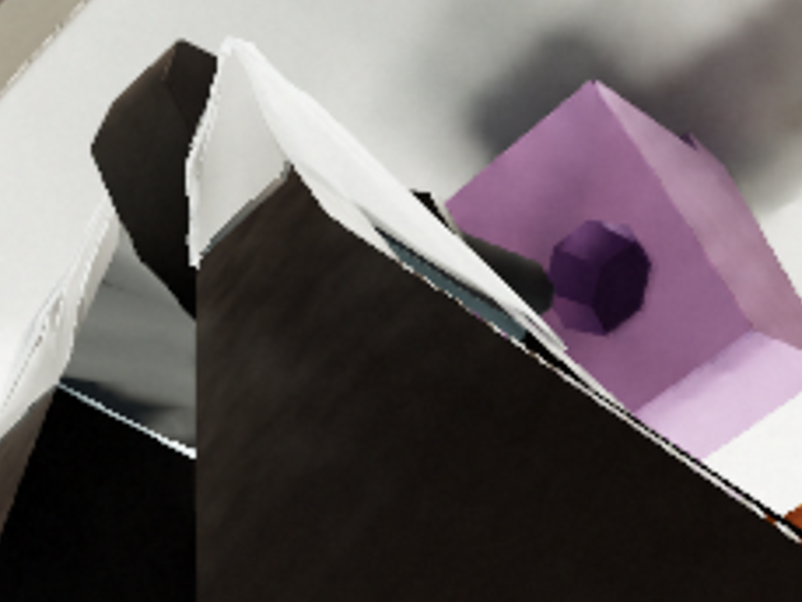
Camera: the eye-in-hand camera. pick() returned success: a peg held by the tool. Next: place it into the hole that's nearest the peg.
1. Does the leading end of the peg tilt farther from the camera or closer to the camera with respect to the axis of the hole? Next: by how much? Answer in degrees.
6.5 deg farther
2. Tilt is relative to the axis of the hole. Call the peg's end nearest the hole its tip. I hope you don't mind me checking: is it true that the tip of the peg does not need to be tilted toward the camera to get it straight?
No
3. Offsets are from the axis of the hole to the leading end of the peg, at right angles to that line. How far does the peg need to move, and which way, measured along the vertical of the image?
4.3 mm toward the top
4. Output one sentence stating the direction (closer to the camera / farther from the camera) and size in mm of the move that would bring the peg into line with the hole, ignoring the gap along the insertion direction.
Move it 5.4 mm closer to the camera.
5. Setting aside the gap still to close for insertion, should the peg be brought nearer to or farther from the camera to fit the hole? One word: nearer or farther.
nearer
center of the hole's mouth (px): (596, 277)
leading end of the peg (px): (535, 296)
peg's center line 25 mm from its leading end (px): (428, 261)
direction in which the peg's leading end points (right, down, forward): [0.45, 0.12, 0.89]
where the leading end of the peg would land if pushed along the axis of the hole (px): (544, 299)
